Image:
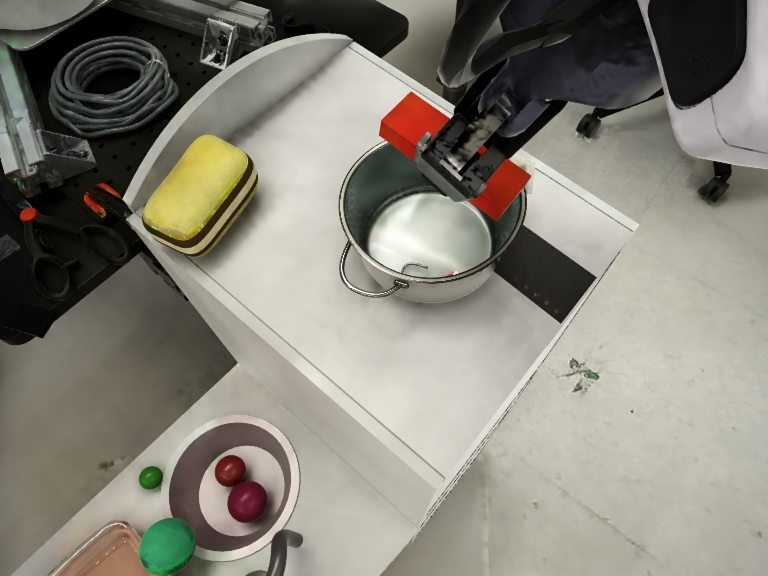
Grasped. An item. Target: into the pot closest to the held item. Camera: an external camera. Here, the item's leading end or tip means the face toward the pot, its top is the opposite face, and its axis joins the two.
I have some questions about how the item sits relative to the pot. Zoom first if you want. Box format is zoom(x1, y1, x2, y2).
zoom(300, 30, 690, 420)
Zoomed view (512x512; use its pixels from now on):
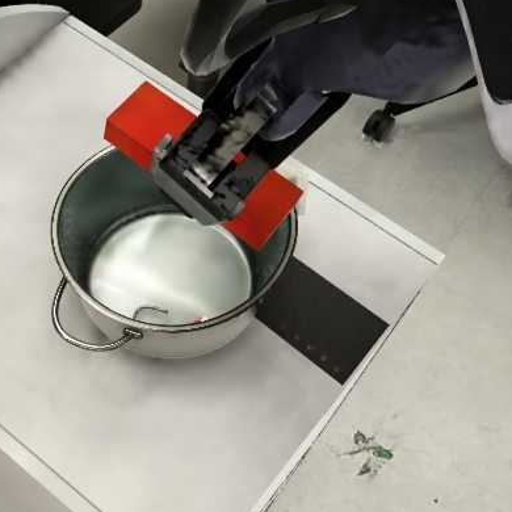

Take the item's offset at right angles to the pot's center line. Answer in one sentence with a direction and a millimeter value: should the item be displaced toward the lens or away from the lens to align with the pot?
It should be displaced 1.5 mm toward the lens.

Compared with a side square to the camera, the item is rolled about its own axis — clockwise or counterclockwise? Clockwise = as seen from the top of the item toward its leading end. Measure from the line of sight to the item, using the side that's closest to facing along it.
Clockwise

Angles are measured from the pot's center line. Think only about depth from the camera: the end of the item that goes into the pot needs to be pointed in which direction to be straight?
Toward the camera

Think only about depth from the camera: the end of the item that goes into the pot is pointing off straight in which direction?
Away from the camera

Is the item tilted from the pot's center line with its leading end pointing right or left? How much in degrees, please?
Left, 9°
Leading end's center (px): (197, 173)
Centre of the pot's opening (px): (174, 223)
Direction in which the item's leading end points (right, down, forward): [-0.12, 0.35, 0.93]
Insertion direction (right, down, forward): [0.03, 0.46, 0.89]
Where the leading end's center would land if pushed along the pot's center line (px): (192, 222)
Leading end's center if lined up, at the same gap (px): (178, 174)
